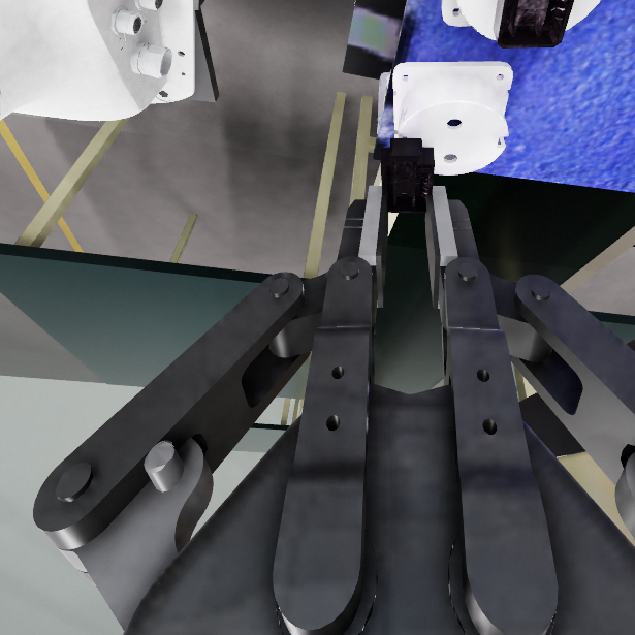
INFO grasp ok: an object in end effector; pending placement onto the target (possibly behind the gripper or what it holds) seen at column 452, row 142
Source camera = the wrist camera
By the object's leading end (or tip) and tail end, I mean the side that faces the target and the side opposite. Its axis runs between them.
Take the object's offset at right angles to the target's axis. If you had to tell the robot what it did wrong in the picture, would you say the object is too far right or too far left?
I'd say it's too far left.
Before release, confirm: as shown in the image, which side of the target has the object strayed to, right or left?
Left
